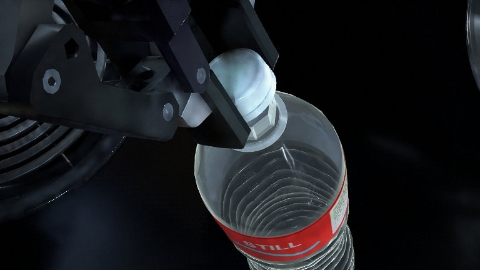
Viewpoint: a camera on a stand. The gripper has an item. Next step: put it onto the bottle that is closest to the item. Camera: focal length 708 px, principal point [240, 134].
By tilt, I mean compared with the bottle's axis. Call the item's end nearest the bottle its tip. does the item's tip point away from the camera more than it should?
no

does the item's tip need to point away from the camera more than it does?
yes

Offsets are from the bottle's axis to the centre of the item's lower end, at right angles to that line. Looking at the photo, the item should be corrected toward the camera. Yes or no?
Yes

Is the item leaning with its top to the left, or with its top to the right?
Top to the left

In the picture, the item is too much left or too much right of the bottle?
Too much right
